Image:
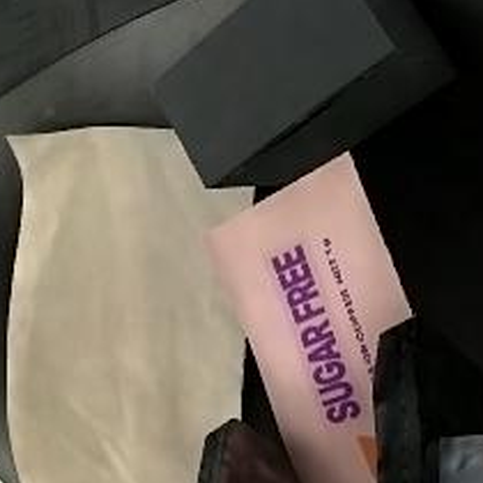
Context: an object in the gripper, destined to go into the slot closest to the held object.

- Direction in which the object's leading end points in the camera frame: [-0.35, -0.94, 0.02]
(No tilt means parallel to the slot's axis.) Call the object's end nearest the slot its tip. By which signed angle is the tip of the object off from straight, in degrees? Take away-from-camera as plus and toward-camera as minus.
+2°
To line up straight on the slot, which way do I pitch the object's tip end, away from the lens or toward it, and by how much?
Toward the lens, 2°
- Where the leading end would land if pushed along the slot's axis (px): (230, 118)
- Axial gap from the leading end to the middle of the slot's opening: 17.1 mm
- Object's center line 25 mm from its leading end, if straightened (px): (336, 311)
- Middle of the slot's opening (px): (303, 124)
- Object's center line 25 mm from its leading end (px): (320, 318)
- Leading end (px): (272, 193)
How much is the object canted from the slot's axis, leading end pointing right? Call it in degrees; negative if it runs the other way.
7
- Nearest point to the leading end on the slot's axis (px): (340, 188)
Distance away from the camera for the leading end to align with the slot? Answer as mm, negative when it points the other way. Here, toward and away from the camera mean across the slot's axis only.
25.4
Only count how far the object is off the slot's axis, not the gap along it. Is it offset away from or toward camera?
Toward
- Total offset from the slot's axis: 28.3 mm
